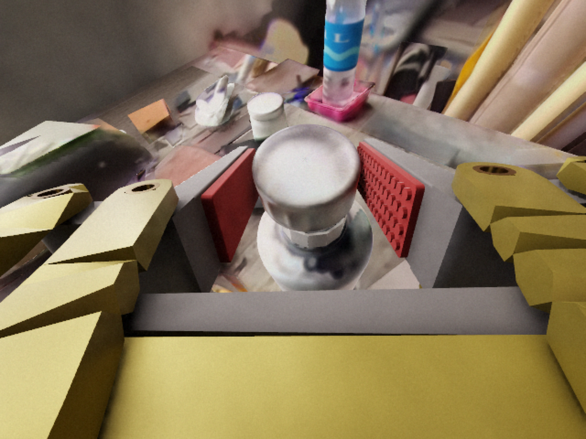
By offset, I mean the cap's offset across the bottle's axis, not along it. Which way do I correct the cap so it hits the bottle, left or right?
right
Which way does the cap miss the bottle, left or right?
left
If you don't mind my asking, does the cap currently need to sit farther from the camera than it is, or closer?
farther
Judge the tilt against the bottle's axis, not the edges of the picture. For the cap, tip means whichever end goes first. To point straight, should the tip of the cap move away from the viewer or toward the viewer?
toward
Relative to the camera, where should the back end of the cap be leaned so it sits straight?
Away from the camera
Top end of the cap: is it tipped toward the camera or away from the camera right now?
toward
